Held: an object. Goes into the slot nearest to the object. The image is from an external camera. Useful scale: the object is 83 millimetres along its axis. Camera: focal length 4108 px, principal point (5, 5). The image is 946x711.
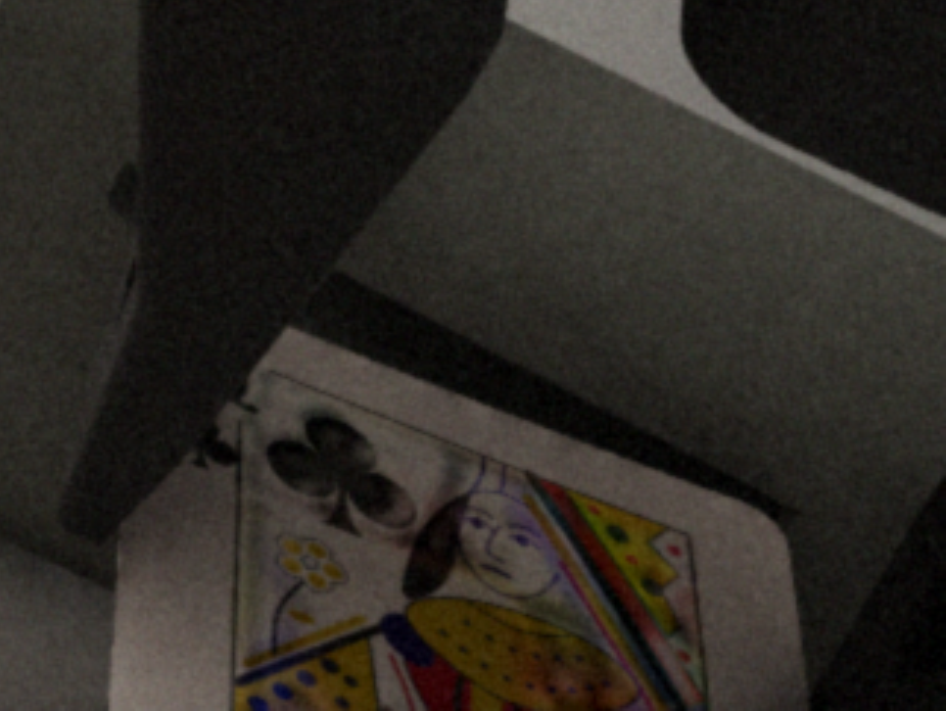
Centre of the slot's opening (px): (447, 364)
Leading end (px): (462, 395)
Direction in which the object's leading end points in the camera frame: [0.07, -0.54, 0.84]
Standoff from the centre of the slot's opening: 1.08 cm
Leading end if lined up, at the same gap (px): (431, 444)
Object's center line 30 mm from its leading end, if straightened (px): (415, 641)
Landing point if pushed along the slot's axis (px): (477, 315)
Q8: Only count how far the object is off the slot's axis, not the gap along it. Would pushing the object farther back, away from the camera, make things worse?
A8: No
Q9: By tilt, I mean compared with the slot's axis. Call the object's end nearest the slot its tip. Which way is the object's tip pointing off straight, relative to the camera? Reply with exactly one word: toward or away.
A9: toward
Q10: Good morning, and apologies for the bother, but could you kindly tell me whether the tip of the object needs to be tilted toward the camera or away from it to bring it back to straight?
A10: Away
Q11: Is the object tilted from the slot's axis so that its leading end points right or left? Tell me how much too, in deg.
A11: Left, 8°
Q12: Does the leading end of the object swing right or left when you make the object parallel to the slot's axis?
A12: Right
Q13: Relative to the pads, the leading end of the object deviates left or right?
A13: Left
